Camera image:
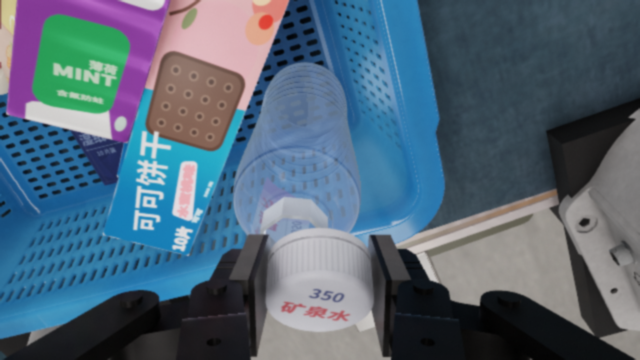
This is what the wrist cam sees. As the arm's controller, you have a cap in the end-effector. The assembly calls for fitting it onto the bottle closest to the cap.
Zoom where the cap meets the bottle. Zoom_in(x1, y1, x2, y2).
zoom_in(220, 80, 450, 310)
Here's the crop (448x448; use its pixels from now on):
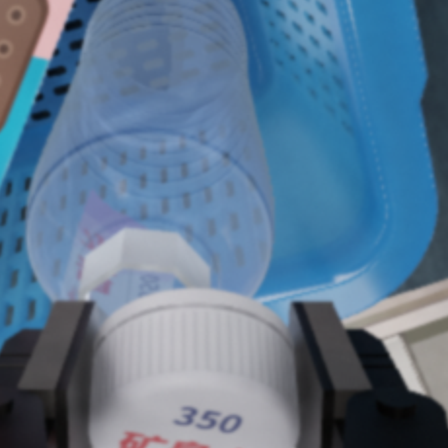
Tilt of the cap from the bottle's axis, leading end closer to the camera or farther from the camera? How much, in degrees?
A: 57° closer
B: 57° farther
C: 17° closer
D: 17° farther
C
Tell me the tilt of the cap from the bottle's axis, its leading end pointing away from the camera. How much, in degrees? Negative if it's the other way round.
-17
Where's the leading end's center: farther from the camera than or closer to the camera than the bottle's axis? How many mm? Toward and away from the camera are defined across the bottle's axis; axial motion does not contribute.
closer, 11 mm
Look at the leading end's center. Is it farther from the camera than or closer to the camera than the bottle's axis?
closer
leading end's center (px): (193, 350)
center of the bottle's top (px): (143, 320)
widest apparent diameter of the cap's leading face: 199 px
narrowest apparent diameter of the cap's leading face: 119 px
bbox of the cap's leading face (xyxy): [93, 287, 293, 405]
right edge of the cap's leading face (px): (292, 352)
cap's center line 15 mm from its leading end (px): (194, 430)
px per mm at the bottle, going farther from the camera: 4.2
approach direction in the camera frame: [0.00, -0.46, 0.89]
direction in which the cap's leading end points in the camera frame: [-0.01, -0.70, 0.72]
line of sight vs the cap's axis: 54°
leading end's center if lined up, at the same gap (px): (136, 402)
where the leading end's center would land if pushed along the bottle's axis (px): (193, 272)
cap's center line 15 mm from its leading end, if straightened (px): (193, 411)
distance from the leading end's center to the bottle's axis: 15 mm
